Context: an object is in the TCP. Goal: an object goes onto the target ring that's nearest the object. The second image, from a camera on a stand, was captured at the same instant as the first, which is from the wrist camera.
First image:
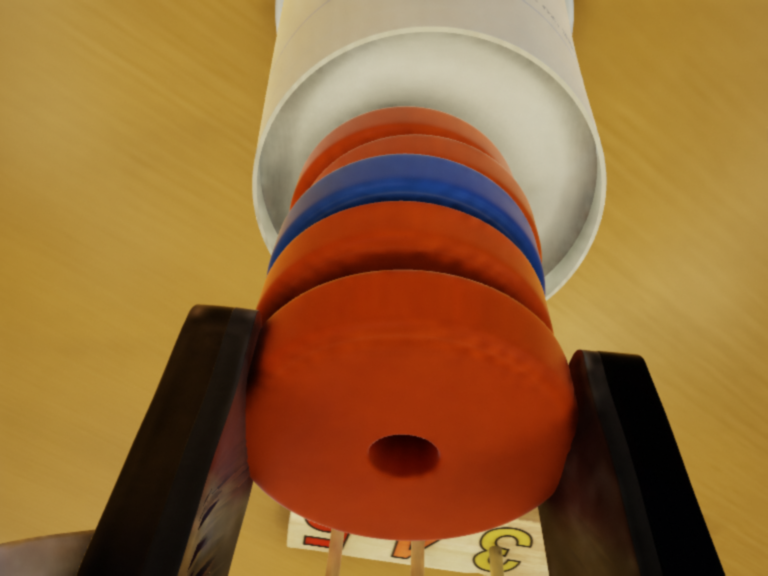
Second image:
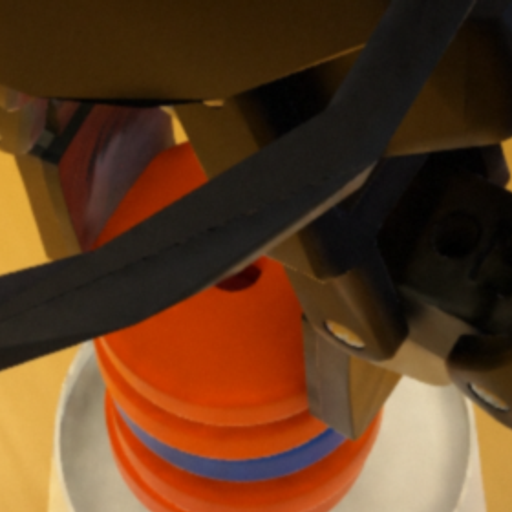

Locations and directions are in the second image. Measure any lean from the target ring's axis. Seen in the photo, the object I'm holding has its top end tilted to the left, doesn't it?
Yes
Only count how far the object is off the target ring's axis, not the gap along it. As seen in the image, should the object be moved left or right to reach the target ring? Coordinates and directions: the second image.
Left
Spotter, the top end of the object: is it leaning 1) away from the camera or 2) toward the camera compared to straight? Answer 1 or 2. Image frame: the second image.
2
